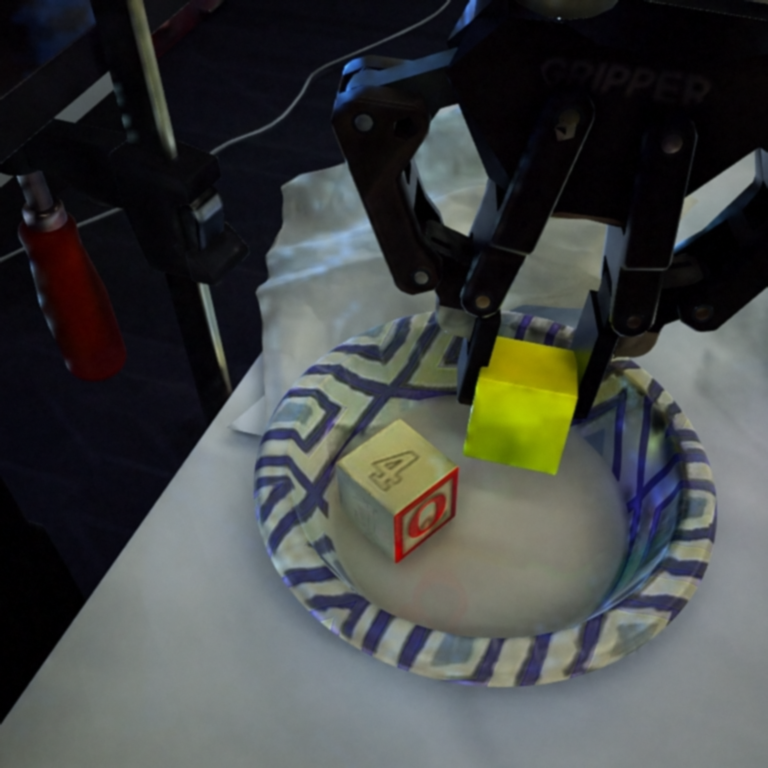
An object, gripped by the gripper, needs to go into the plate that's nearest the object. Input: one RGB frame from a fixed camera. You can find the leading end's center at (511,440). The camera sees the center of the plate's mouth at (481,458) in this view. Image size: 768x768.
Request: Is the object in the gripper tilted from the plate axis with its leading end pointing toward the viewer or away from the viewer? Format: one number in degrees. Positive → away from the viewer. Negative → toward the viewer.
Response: -17

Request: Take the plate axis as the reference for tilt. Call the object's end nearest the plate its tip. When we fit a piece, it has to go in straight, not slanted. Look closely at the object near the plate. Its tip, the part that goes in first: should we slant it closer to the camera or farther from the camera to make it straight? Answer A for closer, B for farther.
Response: B

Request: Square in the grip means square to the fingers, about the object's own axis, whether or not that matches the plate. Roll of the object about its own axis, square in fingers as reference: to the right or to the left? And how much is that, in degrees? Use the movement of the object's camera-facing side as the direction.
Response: 9 degrees left

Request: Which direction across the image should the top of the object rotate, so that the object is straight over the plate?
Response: Left

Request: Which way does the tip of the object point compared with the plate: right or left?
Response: Left

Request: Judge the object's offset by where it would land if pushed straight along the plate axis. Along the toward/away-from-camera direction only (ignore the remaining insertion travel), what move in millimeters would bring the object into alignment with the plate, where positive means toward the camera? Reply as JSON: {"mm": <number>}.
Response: {"mm": 4.7}

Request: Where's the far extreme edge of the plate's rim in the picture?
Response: (498,328)

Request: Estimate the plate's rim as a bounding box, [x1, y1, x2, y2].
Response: [291, 327, 676, 637]

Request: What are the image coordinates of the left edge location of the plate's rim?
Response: (295,434)

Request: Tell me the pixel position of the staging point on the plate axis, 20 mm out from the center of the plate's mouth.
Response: (485,419)

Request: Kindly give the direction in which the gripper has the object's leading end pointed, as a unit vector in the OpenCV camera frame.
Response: [-0.12, 0.85, 0.52]

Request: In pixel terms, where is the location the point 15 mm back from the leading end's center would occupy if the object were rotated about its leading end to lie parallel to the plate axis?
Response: (515,410)

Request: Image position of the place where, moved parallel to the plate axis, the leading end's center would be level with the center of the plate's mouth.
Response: (510,451)
